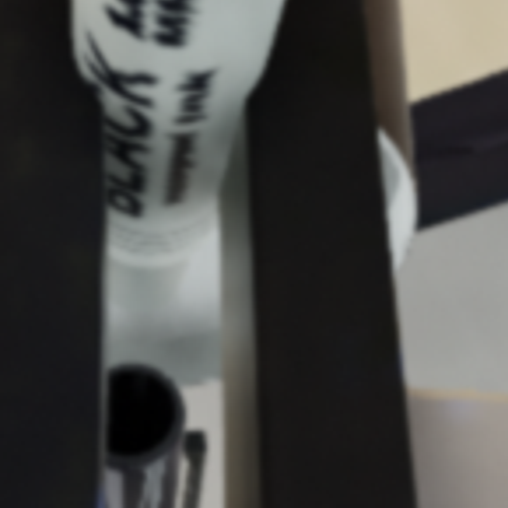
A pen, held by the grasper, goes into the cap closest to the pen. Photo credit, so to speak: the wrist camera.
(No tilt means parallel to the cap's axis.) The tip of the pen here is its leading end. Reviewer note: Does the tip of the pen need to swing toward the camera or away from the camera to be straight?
The tip needs to swing 22.8° toward the camera.
